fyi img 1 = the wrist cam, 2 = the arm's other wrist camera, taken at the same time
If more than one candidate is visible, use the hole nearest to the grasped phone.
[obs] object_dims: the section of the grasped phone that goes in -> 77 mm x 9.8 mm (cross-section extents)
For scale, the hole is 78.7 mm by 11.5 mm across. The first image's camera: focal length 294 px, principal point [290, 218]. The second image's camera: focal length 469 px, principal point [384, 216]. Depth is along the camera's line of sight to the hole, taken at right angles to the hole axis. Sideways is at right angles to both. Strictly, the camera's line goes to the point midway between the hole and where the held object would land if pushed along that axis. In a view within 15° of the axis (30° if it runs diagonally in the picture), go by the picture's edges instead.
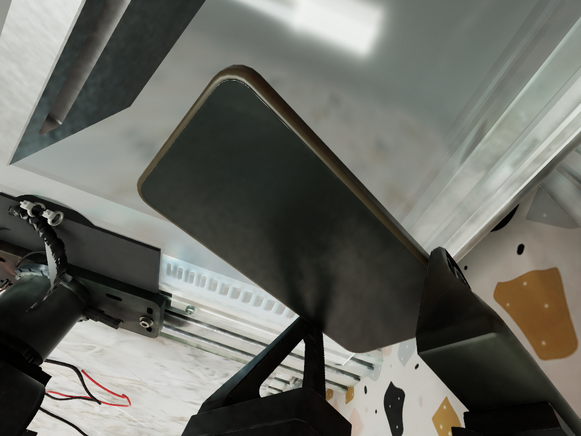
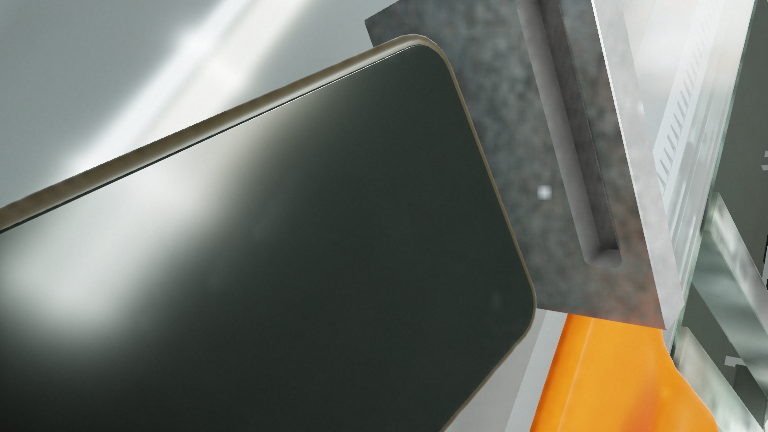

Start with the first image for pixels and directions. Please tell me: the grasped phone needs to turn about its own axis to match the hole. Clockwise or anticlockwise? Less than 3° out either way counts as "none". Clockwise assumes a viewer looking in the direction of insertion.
none
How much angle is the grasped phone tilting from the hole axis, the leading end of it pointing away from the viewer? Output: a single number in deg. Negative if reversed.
1
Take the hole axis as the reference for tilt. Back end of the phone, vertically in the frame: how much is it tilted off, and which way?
3°, up
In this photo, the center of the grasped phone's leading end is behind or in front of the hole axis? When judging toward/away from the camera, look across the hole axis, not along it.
Behind
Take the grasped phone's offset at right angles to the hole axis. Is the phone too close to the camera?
No.
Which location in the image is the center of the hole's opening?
[89, 56]
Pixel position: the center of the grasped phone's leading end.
[174, 130]
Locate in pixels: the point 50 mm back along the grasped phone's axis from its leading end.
[270, 213]
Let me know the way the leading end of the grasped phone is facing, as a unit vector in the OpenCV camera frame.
[-0.70, -0.62, -0.34]
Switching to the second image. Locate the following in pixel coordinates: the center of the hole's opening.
[571, 141]
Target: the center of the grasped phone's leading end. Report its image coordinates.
[483, 184]
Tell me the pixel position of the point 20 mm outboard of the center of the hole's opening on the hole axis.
[533, 169]
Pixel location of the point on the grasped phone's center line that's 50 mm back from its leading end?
[326, 306]
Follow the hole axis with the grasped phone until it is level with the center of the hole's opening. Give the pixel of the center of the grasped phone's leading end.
[551, 138]
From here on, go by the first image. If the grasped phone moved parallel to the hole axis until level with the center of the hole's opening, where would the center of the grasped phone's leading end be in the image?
[98, 58]
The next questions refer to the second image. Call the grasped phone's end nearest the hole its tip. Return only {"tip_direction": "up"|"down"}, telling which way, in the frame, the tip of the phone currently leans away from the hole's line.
{"tip_direction": "up"}
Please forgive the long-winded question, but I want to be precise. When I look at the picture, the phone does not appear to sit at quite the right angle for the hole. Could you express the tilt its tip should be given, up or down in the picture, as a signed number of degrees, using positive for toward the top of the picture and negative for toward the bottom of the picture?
-2°
